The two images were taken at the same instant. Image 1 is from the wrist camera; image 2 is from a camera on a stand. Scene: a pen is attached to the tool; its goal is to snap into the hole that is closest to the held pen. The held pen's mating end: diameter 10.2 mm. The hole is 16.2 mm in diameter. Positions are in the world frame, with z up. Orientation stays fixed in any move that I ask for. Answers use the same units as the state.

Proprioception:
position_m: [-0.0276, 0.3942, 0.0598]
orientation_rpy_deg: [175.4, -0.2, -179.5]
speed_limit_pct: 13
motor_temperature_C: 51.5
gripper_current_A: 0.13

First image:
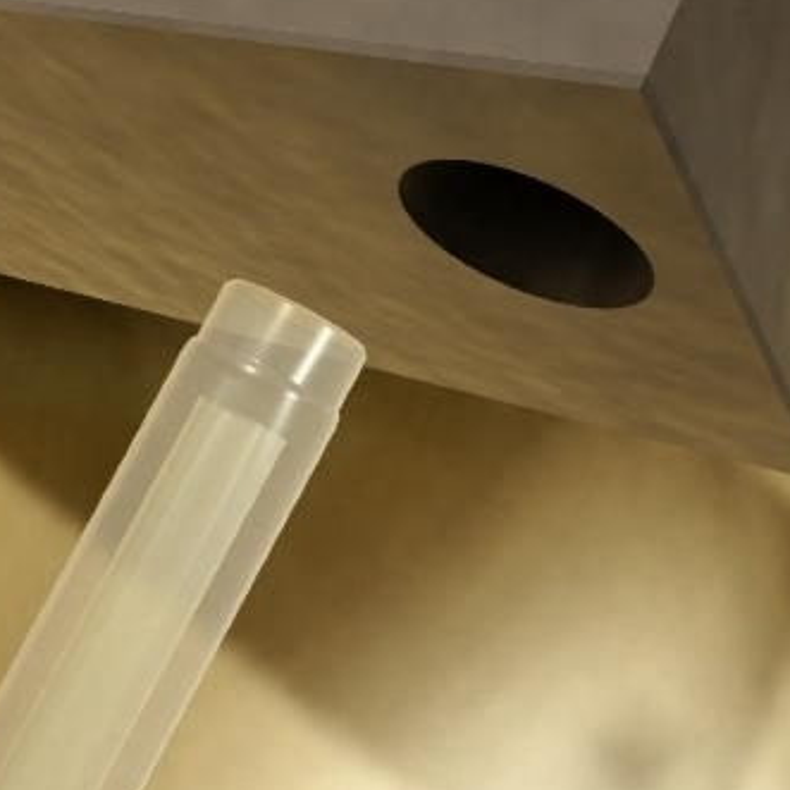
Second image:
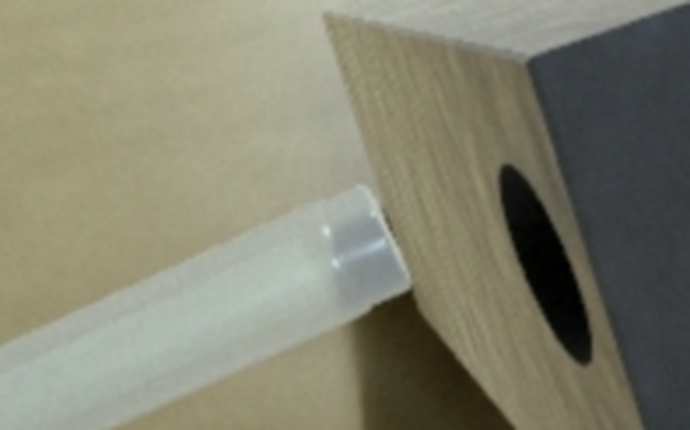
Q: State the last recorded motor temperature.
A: 51.5 C
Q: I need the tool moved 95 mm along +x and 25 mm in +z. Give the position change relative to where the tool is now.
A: [0.0950, 0.0000, 0.0250]
